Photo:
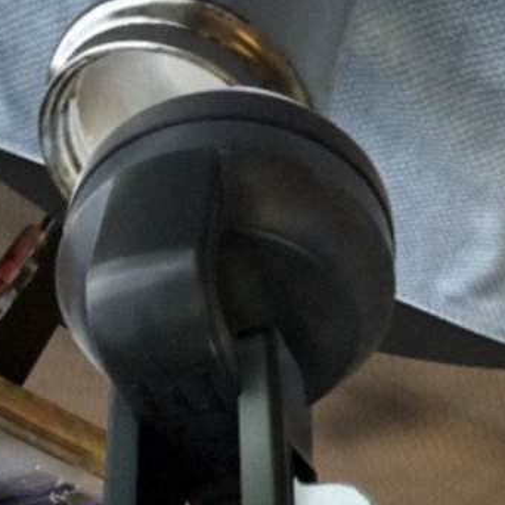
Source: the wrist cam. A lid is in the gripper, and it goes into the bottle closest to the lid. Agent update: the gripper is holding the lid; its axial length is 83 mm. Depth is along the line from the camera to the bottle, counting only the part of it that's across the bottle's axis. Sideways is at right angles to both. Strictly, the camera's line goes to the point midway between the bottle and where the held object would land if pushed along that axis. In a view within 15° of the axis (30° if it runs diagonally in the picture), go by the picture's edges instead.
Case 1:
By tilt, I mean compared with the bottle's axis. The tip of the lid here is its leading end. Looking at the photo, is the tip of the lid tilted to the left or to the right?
To the left.

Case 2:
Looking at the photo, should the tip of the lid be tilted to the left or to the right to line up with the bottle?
To the right.

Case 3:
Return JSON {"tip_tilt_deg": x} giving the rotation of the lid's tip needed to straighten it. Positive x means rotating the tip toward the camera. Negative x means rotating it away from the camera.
{"tip_tilt_deg": 11}

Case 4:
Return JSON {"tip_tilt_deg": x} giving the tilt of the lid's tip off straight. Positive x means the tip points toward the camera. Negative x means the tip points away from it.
{"tip_tilt_deg": -11}
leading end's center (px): (235, 206)
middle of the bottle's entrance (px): (160, 169)
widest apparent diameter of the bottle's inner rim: 254 px
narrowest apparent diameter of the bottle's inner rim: 190 px
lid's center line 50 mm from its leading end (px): (223, 328)
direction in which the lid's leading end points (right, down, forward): [0.02, -0.60, 0.80]
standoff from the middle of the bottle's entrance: 9.6 mm
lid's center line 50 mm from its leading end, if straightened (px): (181, 345)
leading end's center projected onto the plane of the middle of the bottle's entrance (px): (243, 186)
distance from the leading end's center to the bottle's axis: 24.4 mm
